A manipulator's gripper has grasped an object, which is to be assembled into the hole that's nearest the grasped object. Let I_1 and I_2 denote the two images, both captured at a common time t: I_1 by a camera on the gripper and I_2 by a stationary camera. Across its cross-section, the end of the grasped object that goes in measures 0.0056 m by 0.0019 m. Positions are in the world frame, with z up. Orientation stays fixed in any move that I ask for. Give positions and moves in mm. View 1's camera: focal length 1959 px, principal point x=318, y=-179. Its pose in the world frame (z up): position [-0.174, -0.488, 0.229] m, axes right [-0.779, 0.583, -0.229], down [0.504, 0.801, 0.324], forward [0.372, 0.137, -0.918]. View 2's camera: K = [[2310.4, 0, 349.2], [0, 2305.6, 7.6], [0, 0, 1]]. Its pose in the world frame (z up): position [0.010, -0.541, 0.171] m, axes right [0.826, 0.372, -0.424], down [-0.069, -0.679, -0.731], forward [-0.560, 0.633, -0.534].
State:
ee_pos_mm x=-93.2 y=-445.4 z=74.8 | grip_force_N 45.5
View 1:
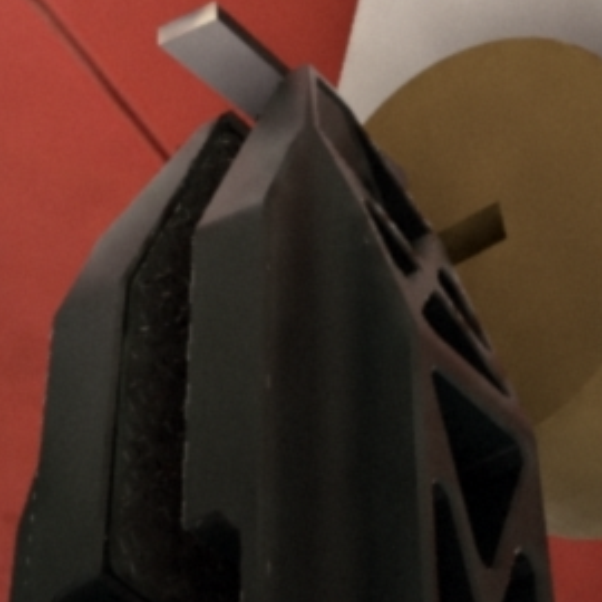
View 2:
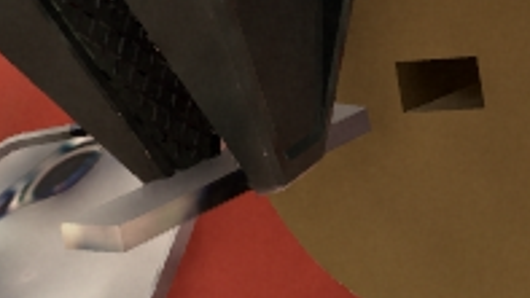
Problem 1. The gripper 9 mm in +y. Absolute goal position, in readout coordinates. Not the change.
x=-93.2 y=-436.4 z=74.8

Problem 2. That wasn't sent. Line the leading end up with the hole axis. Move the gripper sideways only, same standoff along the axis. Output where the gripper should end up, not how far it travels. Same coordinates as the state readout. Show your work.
Now at x=-93.2 y=-445.4 z=74.8
Move by x=-0.3 y=-0.3 z=-0.4
x: -93.2 - 0.3 = -93.5
y: -445.4 - 0.3 = -445.7
z: 74.8 - 0.4 = 74.4
Answer: x=-93.5 y=-445.7 z=74.4
